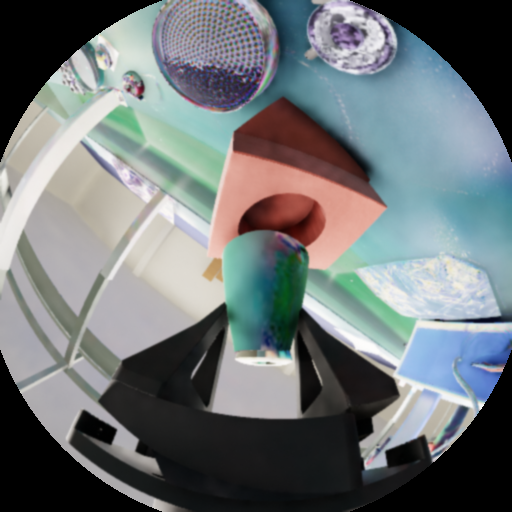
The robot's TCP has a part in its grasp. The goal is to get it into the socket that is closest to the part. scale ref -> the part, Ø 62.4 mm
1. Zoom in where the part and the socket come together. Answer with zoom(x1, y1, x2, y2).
zoom(160, 110, 440, 390)
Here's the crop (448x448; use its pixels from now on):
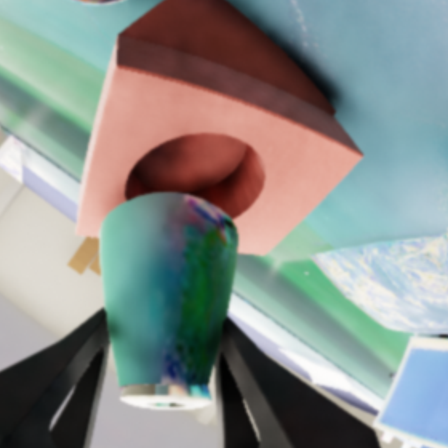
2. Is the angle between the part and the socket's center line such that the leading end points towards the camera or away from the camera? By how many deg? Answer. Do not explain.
6 degrees away
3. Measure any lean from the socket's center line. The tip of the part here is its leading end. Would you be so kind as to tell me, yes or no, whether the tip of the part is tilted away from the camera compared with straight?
Yes
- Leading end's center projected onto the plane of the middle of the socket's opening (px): x=165, y=214
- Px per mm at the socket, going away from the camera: 1.5
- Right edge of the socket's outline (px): x=265, y=179
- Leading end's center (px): x=168, y=237
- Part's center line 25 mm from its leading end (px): x=166, y=285
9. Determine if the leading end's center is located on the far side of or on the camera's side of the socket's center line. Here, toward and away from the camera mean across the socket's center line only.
Far side
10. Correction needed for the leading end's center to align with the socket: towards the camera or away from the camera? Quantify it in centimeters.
1.3 cm towards
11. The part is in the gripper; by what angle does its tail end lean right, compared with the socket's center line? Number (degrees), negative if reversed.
-7
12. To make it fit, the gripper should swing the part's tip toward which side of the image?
Left
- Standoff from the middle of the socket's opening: 1.4 cm
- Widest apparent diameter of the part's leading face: 129 px
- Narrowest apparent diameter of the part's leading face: 82 px
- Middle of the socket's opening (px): x=197, y=190
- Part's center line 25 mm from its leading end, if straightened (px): x=175, y=287
